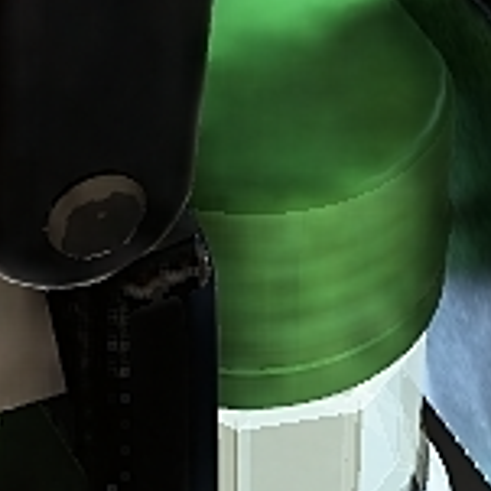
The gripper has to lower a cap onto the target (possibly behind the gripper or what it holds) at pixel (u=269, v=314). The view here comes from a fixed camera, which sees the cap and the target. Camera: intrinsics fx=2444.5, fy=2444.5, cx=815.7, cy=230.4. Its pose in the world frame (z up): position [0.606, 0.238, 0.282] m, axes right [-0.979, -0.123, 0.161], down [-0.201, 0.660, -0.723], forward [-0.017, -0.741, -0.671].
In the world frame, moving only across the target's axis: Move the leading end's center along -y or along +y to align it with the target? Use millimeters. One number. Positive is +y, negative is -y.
1.3

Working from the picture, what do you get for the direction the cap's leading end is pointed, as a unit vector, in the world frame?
[0.01, -0.01, -1.00]

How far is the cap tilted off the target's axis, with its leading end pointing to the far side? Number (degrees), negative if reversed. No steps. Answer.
1

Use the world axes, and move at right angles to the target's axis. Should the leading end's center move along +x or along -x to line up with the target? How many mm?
-x, 1.9 mm

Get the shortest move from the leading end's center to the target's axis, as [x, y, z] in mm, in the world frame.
[-1.9, 1.3, 0.0]

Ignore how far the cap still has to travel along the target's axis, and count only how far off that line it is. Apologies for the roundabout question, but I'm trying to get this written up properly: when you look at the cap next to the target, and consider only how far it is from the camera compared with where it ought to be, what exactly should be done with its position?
Move it closer to the camera

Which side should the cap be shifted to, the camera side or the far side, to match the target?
The camera side, 1.8 mm.

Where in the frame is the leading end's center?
(247, 264)

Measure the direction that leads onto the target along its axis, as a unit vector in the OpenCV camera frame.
[-0.16, 0.72, 0.67]

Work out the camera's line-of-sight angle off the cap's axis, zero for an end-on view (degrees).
45°

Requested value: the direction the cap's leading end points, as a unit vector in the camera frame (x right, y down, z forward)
[-0.17, 0.71, 0.68]

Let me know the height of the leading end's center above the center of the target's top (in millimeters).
2.9 mm

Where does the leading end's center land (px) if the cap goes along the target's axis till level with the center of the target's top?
(247, 295)

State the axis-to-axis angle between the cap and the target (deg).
1°
